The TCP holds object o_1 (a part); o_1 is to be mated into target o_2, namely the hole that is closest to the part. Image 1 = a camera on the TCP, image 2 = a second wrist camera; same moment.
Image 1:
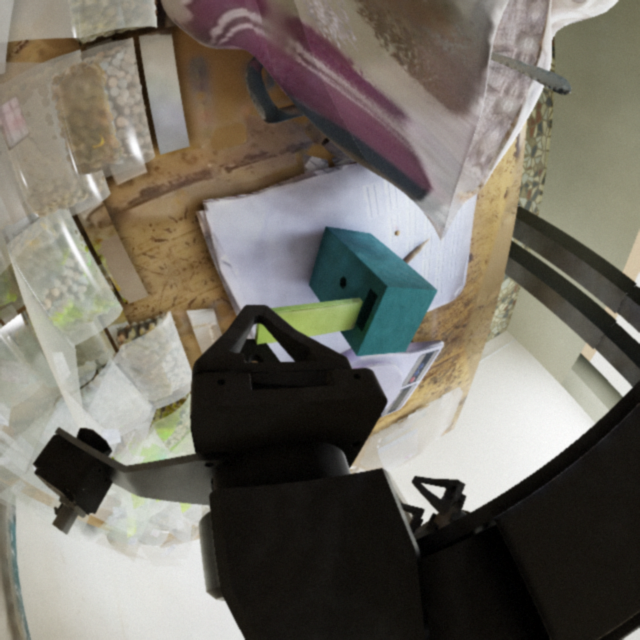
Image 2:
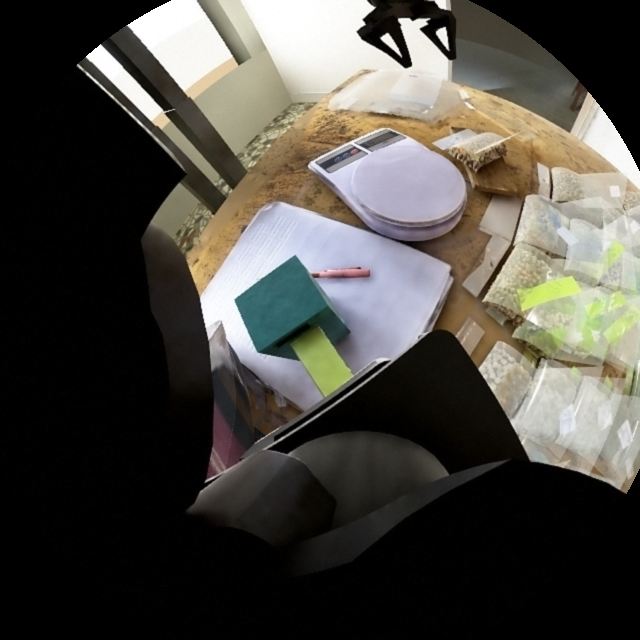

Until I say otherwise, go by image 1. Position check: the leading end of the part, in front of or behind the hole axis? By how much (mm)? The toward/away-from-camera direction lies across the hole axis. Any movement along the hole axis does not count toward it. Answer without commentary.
Behind, 9 mm

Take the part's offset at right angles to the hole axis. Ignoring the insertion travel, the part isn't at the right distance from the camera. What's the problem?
It's too far from the camera.

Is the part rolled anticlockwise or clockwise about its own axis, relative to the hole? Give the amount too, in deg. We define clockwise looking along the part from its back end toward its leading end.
Clockwise, 1.0 degrees
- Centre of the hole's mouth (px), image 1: (366, 310)
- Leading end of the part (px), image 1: (356, 313)
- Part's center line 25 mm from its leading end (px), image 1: (327, 317)
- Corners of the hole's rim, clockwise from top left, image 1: (370, 287), (377, 296), (362, 332), (355, 323)
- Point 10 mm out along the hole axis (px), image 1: (354, 310)
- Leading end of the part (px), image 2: (304, 334)
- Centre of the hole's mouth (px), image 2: (291, 336)
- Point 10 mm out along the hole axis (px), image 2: (298, 347)
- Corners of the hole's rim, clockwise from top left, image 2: (272, 346), (307, 323), (311, 326), (278, 348)
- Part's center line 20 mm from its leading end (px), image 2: (318, 355)
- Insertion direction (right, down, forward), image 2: [-0.49, -0.81, 0.34]
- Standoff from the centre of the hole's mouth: 2 mm
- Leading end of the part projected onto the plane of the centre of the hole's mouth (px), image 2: (302, 332)
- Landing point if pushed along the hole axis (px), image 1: (358, 313)
